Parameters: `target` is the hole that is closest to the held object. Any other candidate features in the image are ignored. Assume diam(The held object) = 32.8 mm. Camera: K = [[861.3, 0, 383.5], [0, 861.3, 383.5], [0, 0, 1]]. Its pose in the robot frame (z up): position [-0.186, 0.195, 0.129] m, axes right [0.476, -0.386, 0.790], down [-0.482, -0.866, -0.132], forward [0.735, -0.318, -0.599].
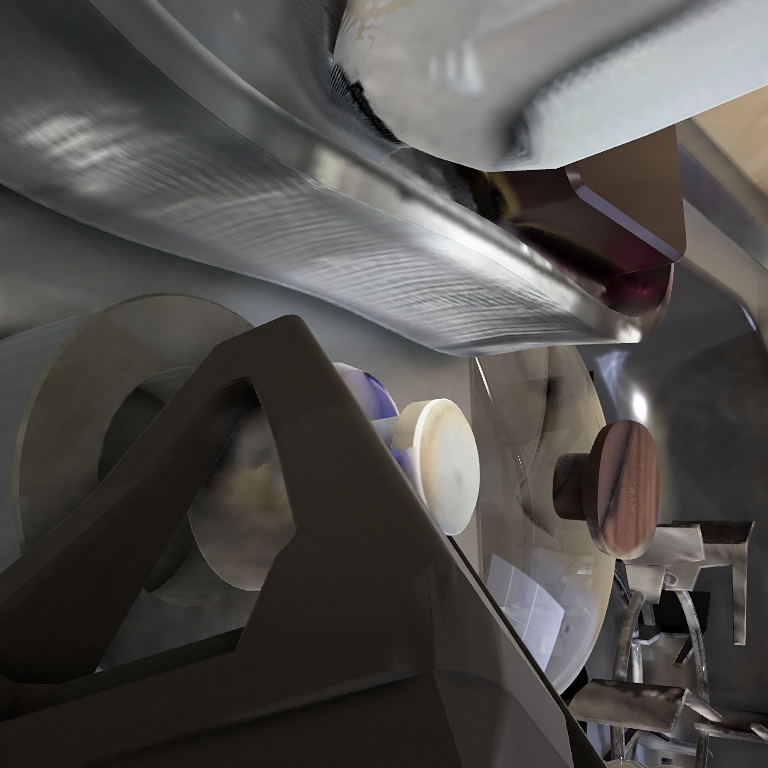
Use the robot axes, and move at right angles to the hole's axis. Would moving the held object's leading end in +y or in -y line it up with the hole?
+y
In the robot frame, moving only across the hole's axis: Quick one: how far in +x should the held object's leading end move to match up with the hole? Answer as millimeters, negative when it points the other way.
-1.5
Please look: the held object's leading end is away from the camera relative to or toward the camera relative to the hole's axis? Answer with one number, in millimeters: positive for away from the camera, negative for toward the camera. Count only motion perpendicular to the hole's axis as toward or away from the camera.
2.1
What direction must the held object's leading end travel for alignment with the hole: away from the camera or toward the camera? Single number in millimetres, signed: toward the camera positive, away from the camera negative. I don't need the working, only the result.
2.1
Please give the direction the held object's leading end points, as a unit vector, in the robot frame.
[-0.11, 0.09, -0.99]
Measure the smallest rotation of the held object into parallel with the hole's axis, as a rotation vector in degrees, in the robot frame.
[-5, -6, 0]
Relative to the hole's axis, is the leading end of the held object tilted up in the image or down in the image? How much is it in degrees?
1° up
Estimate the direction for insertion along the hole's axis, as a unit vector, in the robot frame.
[0.00, 0.00, -1.00]
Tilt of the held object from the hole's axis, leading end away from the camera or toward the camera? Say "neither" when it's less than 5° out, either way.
Toward
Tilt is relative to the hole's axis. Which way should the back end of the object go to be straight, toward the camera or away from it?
Toward the camera, by 8°.
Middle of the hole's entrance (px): (198, 483)
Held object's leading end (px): (256, 481)
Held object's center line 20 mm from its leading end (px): (368, 474)
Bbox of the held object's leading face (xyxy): [184, 376, 314, 590]
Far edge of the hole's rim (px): (282, 476)
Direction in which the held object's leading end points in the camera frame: [-0.87, 0.11, 0.48]
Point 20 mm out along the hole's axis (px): (289, 475)
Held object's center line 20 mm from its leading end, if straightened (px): (356, 472)
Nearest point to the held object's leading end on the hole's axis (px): (246, 479)
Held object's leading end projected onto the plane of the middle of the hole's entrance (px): (209, 486)
